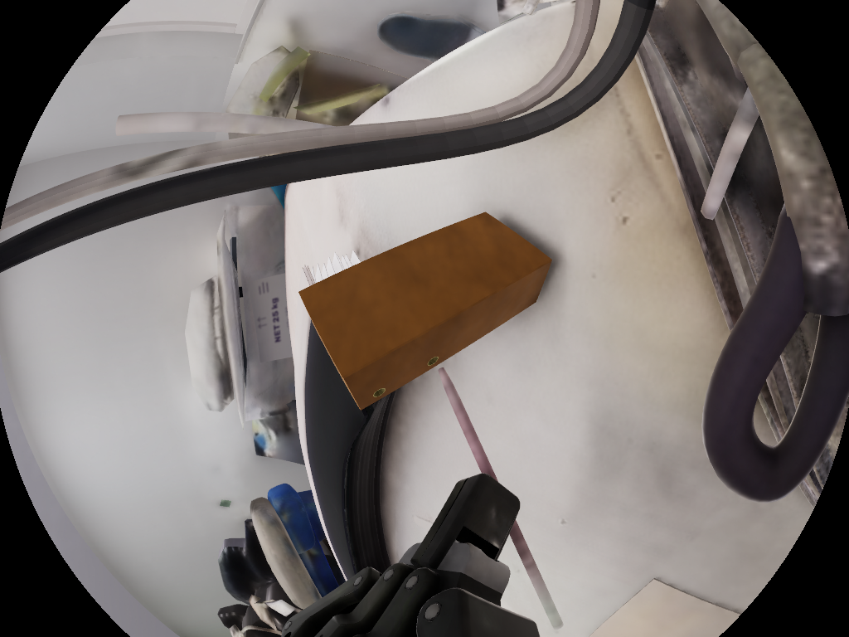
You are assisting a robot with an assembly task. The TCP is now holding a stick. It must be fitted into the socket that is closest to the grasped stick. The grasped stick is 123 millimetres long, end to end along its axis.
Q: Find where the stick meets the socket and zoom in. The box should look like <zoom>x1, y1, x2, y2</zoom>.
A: <zoom>400, 320, 500, 420</zoom>
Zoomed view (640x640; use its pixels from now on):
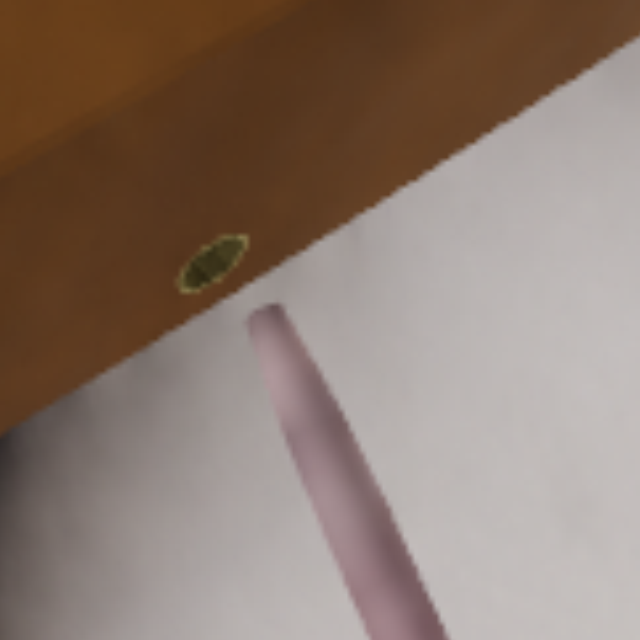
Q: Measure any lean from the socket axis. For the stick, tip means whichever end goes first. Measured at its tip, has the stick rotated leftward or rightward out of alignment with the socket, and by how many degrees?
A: Rightward, 14°
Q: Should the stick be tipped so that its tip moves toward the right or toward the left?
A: Its tip should move toward the left.
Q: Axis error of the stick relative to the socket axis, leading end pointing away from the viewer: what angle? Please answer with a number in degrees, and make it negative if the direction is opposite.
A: -3
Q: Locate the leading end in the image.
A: (263, 313)
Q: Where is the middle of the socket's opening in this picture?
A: (212, 263)
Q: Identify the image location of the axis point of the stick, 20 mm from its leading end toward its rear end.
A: (391, 600)
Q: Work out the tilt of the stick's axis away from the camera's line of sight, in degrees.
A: 72°
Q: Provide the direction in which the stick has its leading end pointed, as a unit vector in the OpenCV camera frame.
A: [-0.37, -0.81, 0.46]
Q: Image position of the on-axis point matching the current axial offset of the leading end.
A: (257, 319)
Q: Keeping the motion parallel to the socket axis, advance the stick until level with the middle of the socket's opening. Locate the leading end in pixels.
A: (218, 257)
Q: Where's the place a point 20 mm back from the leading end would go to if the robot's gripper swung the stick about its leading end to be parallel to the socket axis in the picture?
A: (458, 553)
